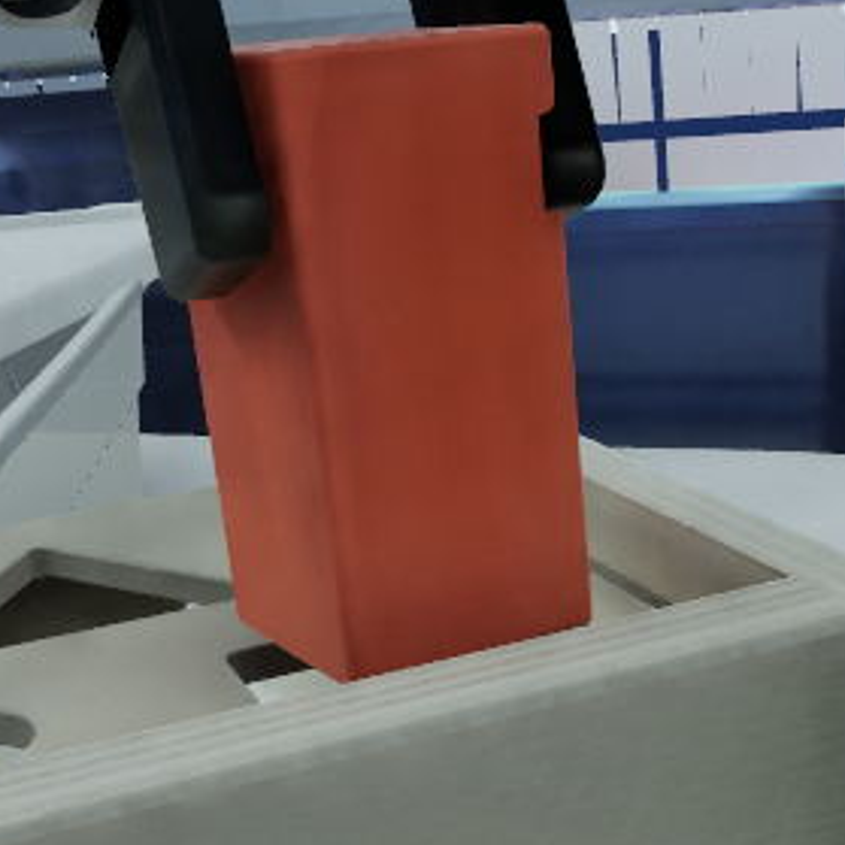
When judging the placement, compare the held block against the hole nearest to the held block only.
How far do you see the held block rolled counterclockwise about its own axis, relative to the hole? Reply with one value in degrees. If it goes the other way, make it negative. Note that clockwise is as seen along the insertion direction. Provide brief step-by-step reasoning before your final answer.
Across its leading end, its midline runs from [291, 659] to [523, 592]
Matched to the hole, that would run from [284, 652] to [532, 597]
So it's rolled about 9° counterclockwise
Final answer: 9
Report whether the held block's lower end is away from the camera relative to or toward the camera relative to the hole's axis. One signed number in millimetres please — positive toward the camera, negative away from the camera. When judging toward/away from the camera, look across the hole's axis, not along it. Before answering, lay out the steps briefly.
Leading end at [411, 624], hole at [410, 666]
Gap along the axis ≈ 6.5 mm
Pushed straight in, it lands at [418, 679]
Its miss has a component of 13.5 px toward the camera
Scale that way ≈ 3.28 px/mm
Offset = 13.5 / 3.28 = 4.1 mm
Final answer: 4.1
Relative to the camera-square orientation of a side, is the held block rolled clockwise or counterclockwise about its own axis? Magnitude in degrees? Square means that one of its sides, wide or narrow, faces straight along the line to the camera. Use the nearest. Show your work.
Across its leading end, its midline runs from [291, 659] to [523, 592]
Square to the camera, that would run from [278, 638] to [542, 610]
So it's rolled about 27° counterclockwise
Final answer: counterclockwise, 27 deg
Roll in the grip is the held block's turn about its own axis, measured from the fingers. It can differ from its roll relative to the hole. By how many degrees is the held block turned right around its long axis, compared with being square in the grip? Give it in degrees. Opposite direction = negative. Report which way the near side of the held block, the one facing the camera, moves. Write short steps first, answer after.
Across its leading end, its midline runs from [291, 659] to [523, 592]
Square in the fingers, that would run from [285, 654] to [530, 596]
So it's rolled about 7° right
Final answer: 7
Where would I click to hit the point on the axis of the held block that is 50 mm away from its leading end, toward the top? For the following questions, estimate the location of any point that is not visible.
[359, 147]
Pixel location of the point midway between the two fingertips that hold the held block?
[390, 250]
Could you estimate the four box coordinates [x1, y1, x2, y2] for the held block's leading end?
[236, 562, 596, 699]
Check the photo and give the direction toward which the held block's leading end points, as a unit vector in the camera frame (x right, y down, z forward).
[0.08, 0.93, 0.36]
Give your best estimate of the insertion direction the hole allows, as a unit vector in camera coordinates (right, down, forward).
[0.10, 0.93, 0.35]
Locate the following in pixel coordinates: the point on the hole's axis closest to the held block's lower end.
[403, 612]
